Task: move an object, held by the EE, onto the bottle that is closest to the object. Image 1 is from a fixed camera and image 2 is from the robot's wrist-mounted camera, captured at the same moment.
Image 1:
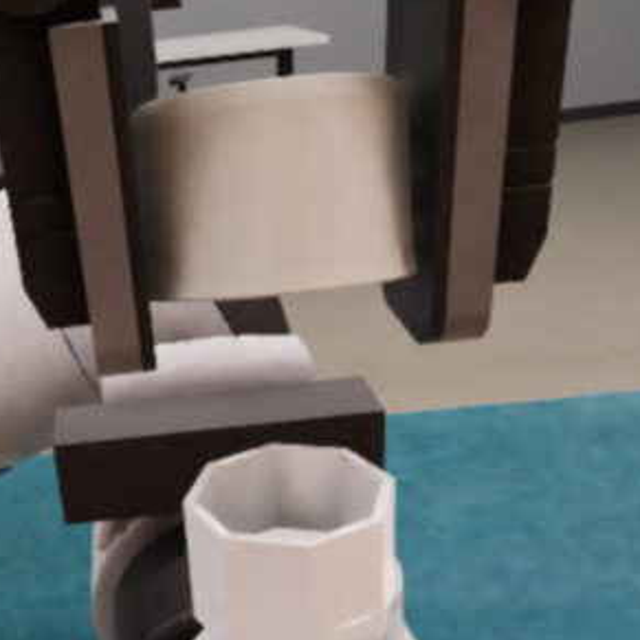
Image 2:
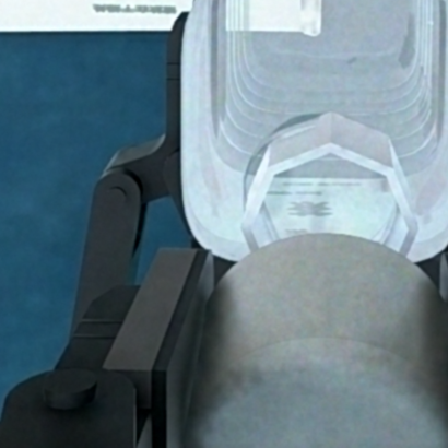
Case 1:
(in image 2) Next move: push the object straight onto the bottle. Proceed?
No. Tilt the object's back end 13.4° towards the camera, pivoting on its leading end. Shift the object 5 mm towards the camera. Then guide it straight on.
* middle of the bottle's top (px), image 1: (288, 489)
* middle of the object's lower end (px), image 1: (275, 284)
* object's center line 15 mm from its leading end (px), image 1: (266, 153)
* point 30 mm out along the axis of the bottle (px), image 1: (279, 254)
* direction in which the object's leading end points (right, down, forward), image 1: [0.10, 0.97, 0.23]
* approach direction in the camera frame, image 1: [0.10, 0.89, 0.45]
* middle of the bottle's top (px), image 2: (329, 229)
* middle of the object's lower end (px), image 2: (326, 339)
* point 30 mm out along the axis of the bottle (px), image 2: (327, 319)
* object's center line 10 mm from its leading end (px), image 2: (324, 395)
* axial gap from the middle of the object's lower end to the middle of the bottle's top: 25 mm
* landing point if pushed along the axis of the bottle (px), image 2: (328, 262)
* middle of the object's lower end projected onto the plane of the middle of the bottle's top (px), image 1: (283, 471)
